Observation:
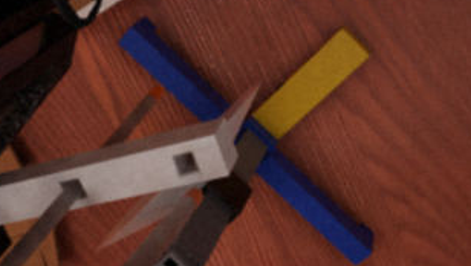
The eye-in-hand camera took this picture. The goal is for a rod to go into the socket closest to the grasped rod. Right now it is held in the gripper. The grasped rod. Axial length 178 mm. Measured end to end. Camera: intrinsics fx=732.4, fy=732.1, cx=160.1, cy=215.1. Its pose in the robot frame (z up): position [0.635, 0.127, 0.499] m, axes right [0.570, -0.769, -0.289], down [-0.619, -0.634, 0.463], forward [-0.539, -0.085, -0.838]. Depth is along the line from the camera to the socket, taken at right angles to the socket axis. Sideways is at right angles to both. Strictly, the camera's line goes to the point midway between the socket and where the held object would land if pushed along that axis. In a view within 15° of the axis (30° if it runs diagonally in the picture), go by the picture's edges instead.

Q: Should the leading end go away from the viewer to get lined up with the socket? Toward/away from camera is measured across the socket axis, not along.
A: no
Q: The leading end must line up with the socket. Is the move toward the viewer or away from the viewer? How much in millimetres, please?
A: 4.8 mm toward
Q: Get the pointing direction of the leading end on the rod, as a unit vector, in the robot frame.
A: [-0.19, -0.09, -0.98]
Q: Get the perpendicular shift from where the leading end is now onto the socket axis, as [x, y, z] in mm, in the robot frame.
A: [3.4, 8.3, 0.0]
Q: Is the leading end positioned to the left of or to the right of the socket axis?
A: right
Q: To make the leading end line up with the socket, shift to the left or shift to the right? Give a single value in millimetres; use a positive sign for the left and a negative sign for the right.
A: +7.6
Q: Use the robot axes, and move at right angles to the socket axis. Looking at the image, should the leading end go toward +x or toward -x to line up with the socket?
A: +x
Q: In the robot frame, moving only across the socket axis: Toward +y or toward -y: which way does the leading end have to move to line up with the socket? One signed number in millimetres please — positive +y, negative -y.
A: +8.3
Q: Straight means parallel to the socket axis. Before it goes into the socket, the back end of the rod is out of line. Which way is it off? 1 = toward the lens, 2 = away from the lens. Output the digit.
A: 1
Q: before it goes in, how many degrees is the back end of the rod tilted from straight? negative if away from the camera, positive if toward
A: +12°
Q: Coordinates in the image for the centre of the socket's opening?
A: [185, 164]
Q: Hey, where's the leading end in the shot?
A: [197, 192]
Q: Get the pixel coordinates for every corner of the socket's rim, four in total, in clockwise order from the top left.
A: [172, 157], [191, 152], [198, 171], [179, 175]
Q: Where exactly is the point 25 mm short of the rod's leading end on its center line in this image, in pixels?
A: [178, 215]
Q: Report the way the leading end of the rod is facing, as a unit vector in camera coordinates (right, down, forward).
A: [0.25, -0.28, 0.93]
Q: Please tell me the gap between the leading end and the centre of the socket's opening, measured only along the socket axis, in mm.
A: 2.5
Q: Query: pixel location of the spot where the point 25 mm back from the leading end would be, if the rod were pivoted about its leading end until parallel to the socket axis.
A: [174, 232]
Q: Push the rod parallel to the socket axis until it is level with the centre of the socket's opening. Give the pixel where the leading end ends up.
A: [199, 189]
